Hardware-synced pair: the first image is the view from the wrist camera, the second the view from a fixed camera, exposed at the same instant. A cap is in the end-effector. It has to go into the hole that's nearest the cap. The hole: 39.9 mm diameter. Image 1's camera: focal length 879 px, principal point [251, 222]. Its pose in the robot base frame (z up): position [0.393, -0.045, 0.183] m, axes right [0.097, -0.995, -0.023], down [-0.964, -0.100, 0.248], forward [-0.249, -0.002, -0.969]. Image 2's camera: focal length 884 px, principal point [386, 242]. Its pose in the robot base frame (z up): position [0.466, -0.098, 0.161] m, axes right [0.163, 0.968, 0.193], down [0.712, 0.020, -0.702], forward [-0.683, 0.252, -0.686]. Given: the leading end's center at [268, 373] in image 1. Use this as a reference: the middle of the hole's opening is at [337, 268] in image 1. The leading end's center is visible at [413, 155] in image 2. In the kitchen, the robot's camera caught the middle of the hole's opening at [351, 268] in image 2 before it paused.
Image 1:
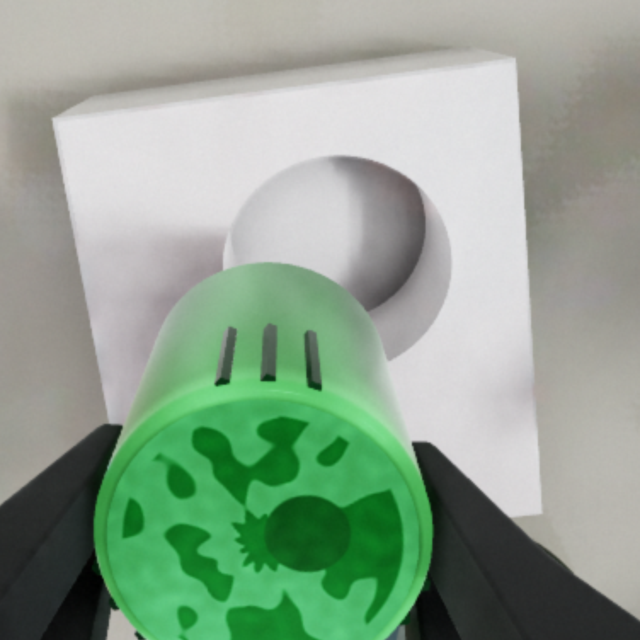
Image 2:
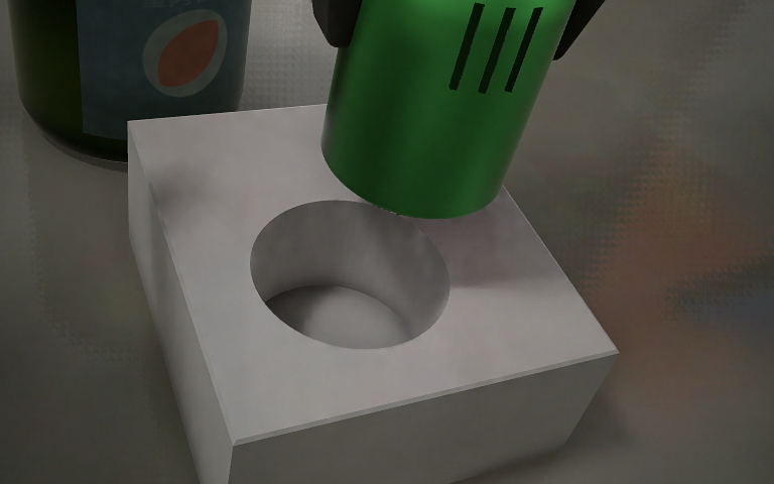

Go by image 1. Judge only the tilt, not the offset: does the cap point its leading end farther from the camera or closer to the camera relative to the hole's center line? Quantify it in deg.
Farther, 1°
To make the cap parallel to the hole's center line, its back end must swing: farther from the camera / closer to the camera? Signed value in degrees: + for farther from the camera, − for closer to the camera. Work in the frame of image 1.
1
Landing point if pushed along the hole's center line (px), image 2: [393, 226]
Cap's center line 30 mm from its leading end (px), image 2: [452, 21]
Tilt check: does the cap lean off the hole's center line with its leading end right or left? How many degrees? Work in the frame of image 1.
Right, 1°
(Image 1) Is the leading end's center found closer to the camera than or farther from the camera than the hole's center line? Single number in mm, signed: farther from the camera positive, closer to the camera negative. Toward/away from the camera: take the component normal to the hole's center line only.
10
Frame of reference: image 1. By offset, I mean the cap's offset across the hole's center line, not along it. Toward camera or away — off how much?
10 mm away from the camera.
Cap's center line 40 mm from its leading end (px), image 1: [263, 517]
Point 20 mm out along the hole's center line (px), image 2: [369, 194]
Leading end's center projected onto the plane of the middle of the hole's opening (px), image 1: [268, 328]
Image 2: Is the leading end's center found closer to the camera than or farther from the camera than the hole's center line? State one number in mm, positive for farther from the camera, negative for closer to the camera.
15
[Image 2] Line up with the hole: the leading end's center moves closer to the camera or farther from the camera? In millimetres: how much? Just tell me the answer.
Closer, 15 mm
